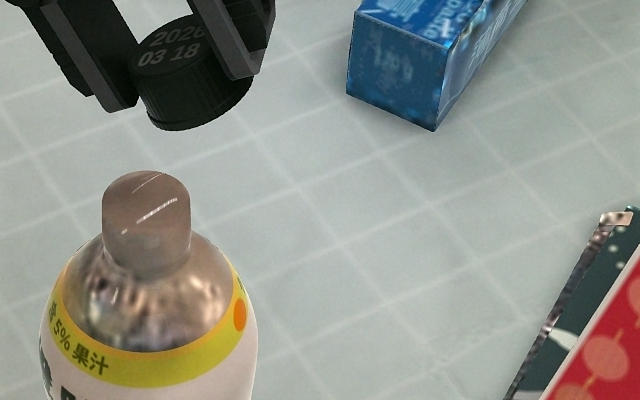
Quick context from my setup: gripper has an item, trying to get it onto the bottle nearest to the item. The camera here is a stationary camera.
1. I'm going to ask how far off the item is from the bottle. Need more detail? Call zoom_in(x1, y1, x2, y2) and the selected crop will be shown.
zoom_in(60, 0, 350, 290)
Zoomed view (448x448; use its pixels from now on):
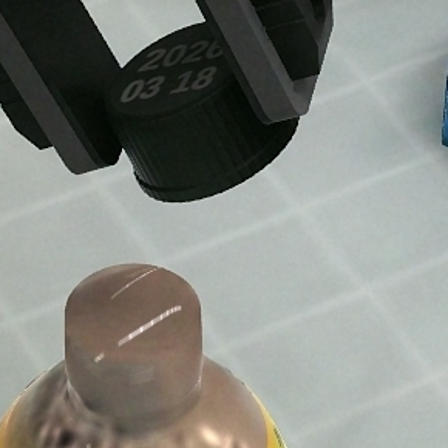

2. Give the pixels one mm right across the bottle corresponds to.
5.5

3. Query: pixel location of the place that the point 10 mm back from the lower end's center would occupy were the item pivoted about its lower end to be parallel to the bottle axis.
[219, 102]

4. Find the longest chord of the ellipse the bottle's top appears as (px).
138

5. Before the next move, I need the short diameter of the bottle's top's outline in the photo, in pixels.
99

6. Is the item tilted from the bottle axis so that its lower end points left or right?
Right

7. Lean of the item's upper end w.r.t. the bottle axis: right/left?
Left

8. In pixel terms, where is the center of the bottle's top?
[133, 312]

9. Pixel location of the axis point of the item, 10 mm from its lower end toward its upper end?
[194, 100]

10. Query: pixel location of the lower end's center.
[219, 145]

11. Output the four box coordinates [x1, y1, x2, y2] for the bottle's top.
[64, 263, 201, 362]

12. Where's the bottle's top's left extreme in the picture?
[63, 313]

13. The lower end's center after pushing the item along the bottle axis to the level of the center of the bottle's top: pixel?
[219, 311]

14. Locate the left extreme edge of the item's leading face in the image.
[139, 178]

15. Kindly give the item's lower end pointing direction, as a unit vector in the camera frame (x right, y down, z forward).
[0.39, 0.73, 0.56]

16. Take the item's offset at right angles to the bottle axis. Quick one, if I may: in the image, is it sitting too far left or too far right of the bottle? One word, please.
right

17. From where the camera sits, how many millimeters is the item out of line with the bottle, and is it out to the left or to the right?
16 mm, to the right

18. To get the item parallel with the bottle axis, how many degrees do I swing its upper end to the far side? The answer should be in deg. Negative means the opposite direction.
-11

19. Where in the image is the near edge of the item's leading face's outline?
[214, 196]

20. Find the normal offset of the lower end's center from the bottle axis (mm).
16

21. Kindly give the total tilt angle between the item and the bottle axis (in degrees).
27
